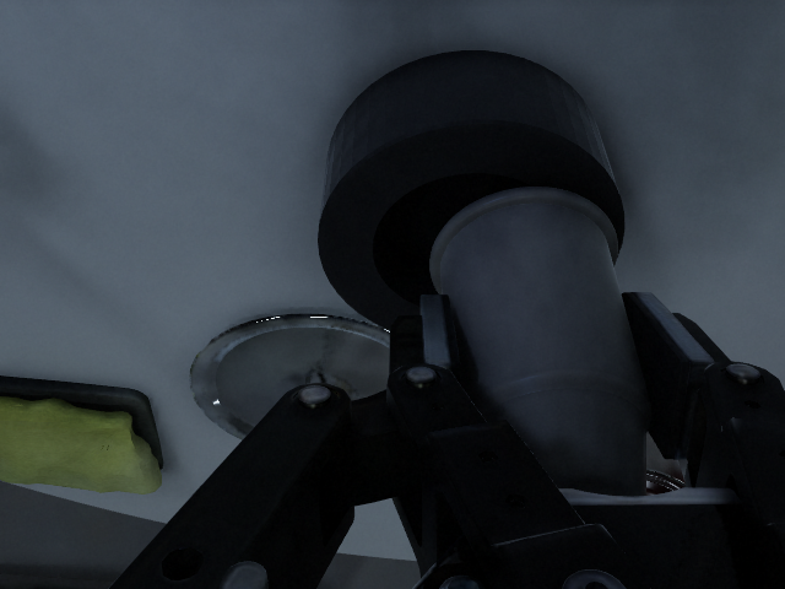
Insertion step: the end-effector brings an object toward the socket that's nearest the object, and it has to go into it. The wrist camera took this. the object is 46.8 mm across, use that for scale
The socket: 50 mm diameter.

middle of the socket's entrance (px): x=469, y=251
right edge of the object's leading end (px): x=614, y=242
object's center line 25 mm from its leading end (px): x=535, y=331
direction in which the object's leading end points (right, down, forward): [0.00, -0.73, 0.68]
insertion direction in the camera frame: [0.01, -0.74, 0.67]
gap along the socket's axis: 0.0029 m
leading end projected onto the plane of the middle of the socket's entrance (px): x=519, y=247
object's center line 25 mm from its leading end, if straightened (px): x=533, y=331
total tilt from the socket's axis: 1°
